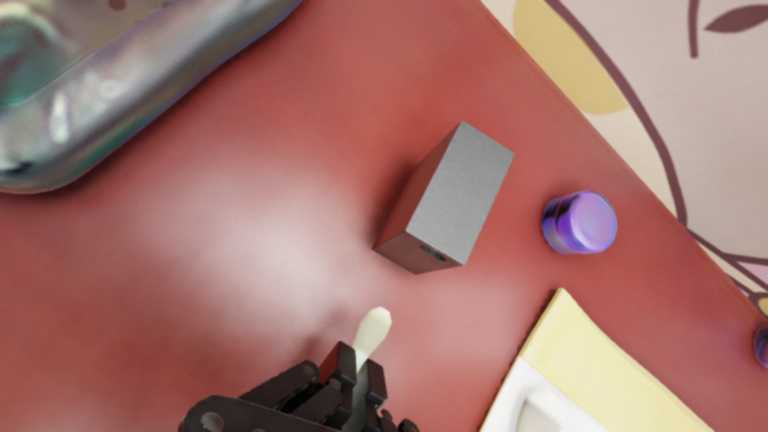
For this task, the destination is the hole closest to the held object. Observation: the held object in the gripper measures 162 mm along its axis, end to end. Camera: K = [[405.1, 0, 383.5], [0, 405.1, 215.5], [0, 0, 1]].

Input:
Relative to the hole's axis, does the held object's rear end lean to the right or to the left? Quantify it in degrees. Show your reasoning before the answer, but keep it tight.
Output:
Leading end at (385, 309)
20 mm back along its center line: (357, 356)
If it were straight, that would be at (360, 359)
The difference has a component of 4.5 px to the left
At about 2.73 px/mm, that's 4.5 / 2.73 = 1.6 mm
Its rear end leans asin(1.6 / 20) = 5° that way, so its leading end points to the right
Answer: 5° left
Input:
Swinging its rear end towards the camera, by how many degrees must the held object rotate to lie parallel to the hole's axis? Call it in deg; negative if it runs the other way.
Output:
6
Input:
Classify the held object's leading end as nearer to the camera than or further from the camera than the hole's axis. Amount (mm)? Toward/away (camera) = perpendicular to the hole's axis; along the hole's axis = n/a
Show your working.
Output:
Leading end at (385, 309), hole at (432, 253)
Gap along the axis ≈ 27.0 mm
Pushed straight in, it lands at (415, 247)
Its miss has a component of 2.8 px further from the camera
Scale that way ≈ 0.68 px/mm
Offset = 2.8 / 0.68 = 4.1 mm
Answer: 4.1 mm further
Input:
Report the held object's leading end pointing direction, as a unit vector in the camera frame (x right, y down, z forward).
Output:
[0.52, -0.83, 0.18]
